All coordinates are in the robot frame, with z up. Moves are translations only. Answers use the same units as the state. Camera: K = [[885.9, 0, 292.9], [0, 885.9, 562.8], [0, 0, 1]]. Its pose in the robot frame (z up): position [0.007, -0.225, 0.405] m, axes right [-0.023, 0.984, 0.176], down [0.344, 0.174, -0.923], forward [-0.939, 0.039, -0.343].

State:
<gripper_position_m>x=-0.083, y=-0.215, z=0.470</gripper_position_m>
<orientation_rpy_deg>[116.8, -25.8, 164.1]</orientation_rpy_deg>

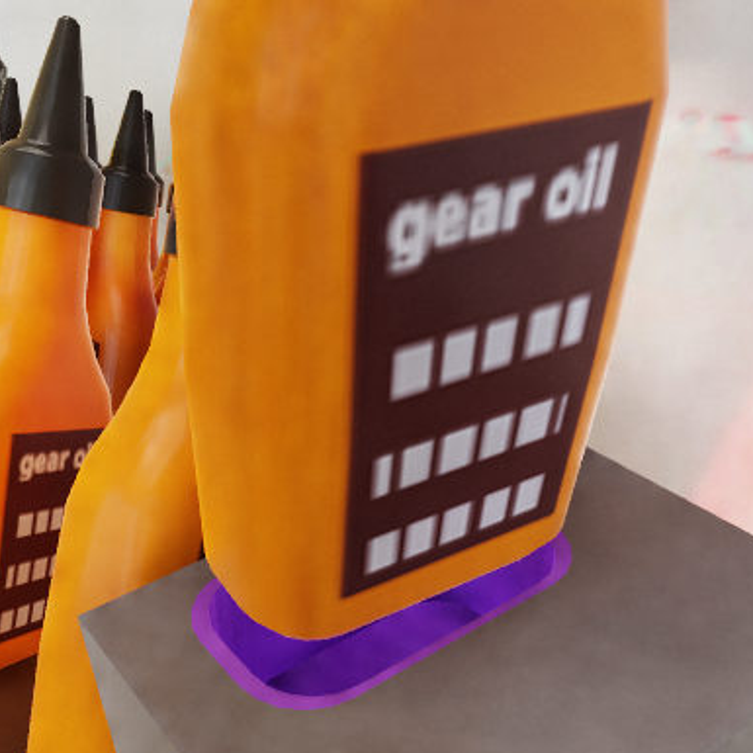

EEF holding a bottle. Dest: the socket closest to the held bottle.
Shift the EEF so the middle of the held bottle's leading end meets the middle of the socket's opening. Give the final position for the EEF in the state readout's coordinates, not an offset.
x=-0.086, y=-0.214, z=0.464
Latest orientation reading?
[116.8, -25.8, 164.1]
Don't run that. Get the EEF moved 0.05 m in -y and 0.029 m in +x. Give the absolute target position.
x=-0.054, y=-0.265, z=0.470
